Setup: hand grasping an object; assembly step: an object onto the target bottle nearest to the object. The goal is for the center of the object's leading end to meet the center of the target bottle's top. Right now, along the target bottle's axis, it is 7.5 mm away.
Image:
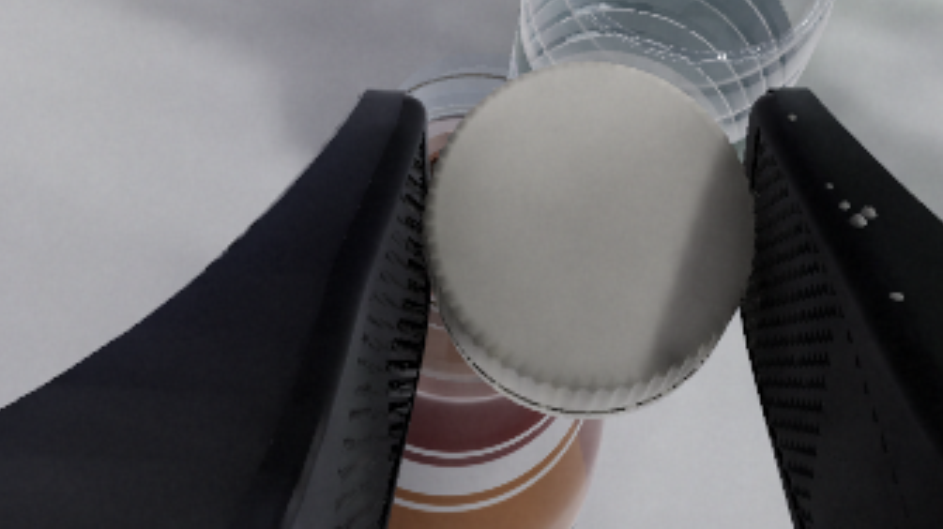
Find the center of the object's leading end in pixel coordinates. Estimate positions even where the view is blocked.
(584, 255)

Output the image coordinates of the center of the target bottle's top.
(486, 142)

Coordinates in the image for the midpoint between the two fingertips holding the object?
(586, 160)

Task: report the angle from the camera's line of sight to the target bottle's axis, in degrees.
30 degrees

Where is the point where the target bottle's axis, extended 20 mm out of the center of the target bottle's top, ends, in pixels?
(503, 46)

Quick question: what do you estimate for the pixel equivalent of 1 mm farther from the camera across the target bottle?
7.6

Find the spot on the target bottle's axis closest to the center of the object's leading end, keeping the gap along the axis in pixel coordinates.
(491, 109)

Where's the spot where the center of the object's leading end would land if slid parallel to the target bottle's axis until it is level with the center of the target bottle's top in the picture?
(574, 285)

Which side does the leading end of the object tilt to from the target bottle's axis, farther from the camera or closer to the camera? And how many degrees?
farther, 11 degrees

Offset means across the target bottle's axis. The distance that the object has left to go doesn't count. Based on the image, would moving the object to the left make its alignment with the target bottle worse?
No

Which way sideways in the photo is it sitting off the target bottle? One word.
right

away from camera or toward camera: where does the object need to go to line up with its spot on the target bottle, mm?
away from camera, 14 mm

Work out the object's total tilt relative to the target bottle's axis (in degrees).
12 degrees
